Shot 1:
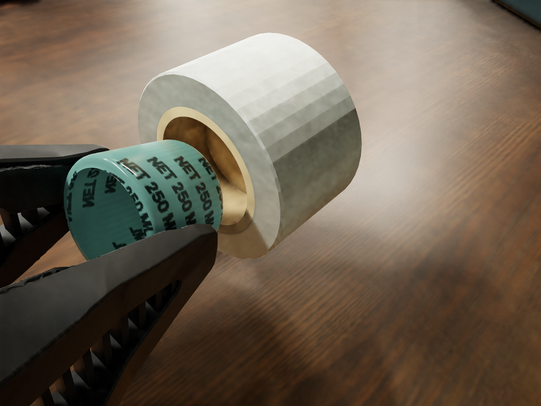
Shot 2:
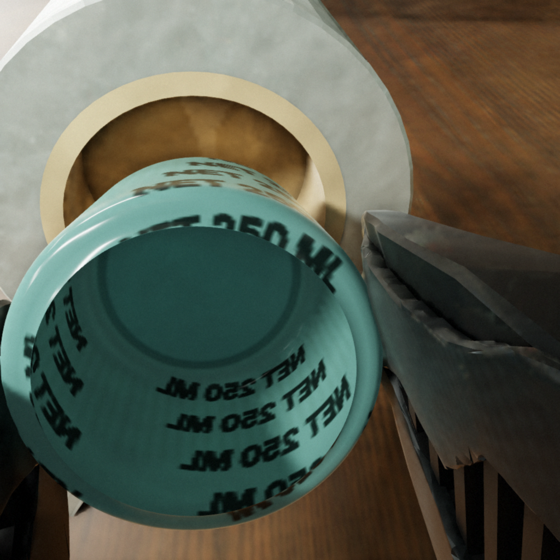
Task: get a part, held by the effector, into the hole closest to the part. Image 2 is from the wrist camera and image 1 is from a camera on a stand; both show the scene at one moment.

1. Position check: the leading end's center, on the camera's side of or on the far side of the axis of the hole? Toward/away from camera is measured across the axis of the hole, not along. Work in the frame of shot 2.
far side
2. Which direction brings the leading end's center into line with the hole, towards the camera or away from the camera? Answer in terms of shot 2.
towards
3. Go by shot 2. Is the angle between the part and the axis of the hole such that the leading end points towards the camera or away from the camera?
away
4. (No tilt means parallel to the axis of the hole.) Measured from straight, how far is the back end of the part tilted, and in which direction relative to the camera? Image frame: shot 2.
17°, toward the camera
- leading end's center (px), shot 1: x=183, y=192
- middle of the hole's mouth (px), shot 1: x=202, y=173
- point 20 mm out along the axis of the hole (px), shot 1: x=147, y=206
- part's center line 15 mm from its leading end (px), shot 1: x=144, y=207
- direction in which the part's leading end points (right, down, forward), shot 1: [0.54, -0.28, 0.80]
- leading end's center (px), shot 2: x=201, y=278
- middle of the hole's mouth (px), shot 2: x=198, y=222
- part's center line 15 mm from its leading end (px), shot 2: x=200, y=322
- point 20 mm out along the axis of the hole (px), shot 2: x=200, y=318
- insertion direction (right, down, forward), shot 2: [-0.12, -0.59, 0.80]
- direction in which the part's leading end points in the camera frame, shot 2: [-0.12, -0.32, 0.94]
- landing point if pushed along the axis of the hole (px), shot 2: x=200, y=250
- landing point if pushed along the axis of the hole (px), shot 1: x=200, y=182
